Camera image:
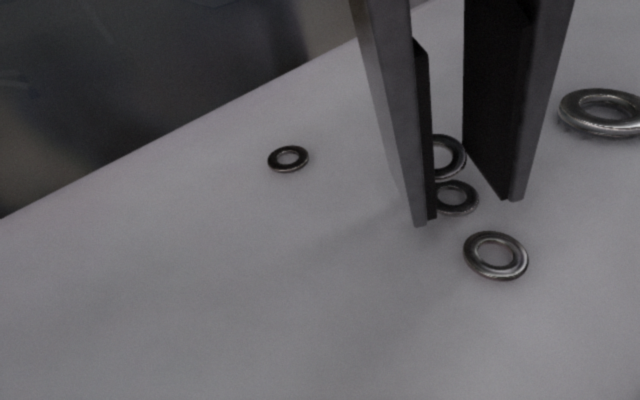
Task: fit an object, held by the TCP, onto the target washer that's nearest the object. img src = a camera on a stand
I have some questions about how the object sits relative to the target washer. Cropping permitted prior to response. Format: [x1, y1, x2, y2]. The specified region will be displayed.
[340, 70, 520, 250]
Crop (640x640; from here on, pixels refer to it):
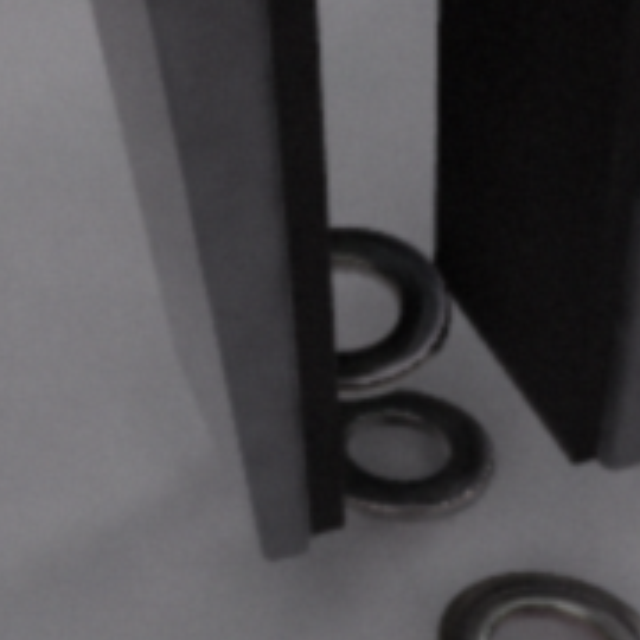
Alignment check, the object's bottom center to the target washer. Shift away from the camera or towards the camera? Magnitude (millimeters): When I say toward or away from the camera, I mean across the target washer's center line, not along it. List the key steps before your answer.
Bottom at (342, 316), target washer at (398, 445)
Gap along the axis ≈ 18.5 mm
Pushed straight on, it lands at (325, 453)
Its miss has a component of 17.2 px towards the camera
Scale that way ≈ 6.24 px/mm
Offset = 17.2 / 6.24 = 2.8 mm
=> Away, 2.8 mm
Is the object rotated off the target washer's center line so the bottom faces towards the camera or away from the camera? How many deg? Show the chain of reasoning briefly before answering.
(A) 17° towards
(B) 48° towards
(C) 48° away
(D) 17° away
Bottom at (342, 316)
10 mm back along its center line: (348, 252)
If it were straight, that would be at (353, 230)
The difference has a component of 18.7 px towards the camera
At about 6.15 px/mm, that's 18.7 / 6.15 = 3.0 mm
Its back end leans asin(3.0 / 10) = 17° that way, so its bottom points away from the camera
=> D
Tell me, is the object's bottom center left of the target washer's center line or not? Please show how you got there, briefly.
Bottom at (342, 316), target washer at (398, 445)
Gap along the axis ≈ 18.5 mm
Pushed straight on, it lands at (325, 453)
Its miss has a component of 70.8 px left
Scale that way ≈ 9.75 px/mm
Offset = 70.8 / 9.75 = 7.3 mm
=> Yes
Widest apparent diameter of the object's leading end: 209 px
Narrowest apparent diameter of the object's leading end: 163 px
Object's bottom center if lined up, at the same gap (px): (422, 307)
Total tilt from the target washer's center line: 18°
